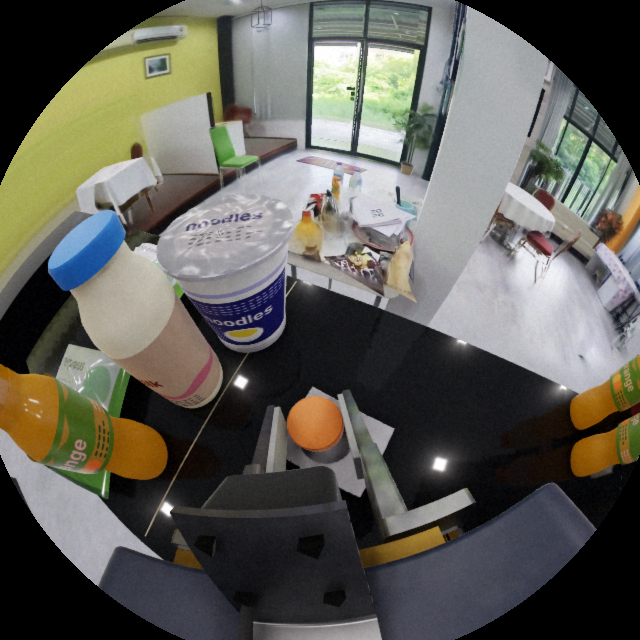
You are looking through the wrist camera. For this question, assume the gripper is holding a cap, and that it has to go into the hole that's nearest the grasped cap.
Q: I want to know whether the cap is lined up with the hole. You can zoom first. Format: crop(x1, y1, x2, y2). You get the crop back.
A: crop(280, 370, 400, 490)
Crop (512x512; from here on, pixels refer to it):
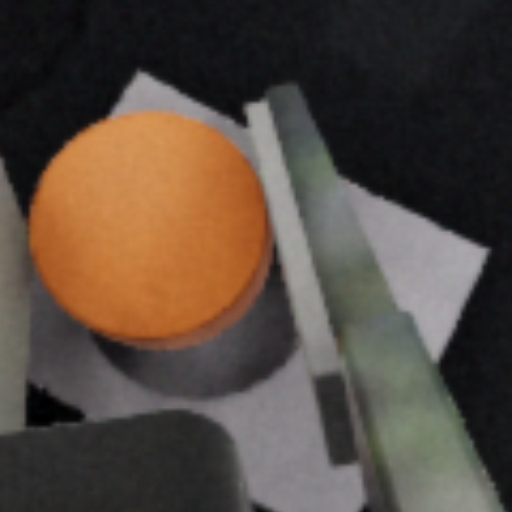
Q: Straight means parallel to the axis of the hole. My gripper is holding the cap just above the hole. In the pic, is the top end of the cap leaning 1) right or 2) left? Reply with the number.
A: 2
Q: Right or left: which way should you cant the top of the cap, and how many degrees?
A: Right, 8.8 degrees
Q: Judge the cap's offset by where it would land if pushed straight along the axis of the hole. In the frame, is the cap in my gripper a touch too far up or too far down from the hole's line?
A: up
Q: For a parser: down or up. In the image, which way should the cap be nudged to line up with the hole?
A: down
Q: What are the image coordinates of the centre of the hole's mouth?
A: [199, 284]
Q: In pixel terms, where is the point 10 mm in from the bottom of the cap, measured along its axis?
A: [153, 232]
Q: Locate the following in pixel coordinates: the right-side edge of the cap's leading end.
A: [273, 240]
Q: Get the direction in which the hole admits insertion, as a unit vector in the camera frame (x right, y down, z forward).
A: [-0.04, 0.57, 0.82]
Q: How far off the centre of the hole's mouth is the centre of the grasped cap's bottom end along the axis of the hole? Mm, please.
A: Unclear when looking along the axis: about 0 to 9 mm. A side view would settle it.
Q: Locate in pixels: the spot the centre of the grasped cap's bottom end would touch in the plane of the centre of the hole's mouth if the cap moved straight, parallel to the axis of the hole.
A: [161, 249]
